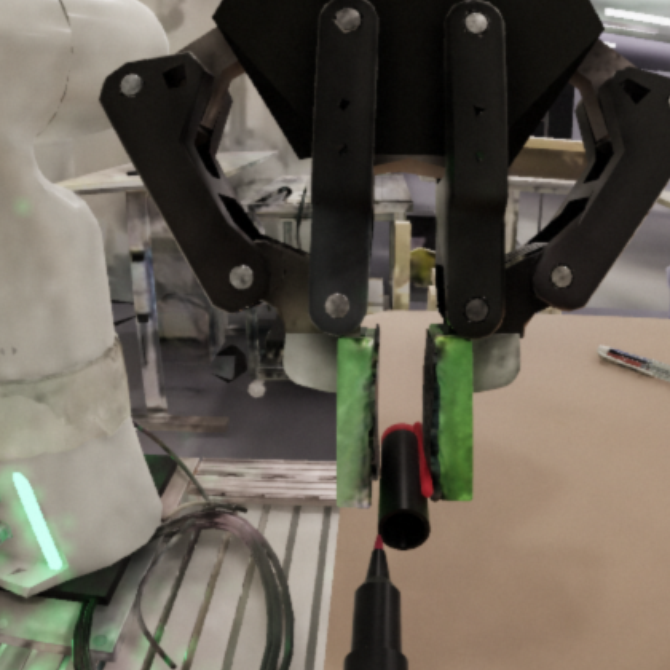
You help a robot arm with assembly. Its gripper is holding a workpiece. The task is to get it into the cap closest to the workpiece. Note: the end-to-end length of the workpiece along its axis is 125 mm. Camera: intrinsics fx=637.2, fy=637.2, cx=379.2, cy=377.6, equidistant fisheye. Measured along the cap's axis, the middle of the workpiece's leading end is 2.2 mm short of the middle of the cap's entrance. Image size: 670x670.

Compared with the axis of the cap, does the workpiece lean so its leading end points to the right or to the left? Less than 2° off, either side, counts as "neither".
neither

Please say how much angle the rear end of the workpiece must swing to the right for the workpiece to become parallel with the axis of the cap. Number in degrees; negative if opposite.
0

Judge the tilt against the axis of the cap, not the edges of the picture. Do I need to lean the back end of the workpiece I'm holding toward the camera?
Yes.

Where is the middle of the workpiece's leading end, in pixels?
(379, 535)

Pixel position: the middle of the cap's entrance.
(403, 530)

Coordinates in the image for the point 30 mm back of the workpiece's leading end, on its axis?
(376, 659)

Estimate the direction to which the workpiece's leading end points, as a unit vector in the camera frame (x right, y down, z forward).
[0.01, -0.52, 0.86]

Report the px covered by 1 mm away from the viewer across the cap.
3.8

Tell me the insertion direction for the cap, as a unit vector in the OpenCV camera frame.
[0.02, -0.41, 0.91]

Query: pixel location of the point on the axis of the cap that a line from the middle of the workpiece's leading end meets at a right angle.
(404, 536)

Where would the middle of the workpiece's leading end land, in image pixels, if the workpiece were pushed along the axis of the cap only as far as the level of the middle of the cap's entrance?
(379, 528)
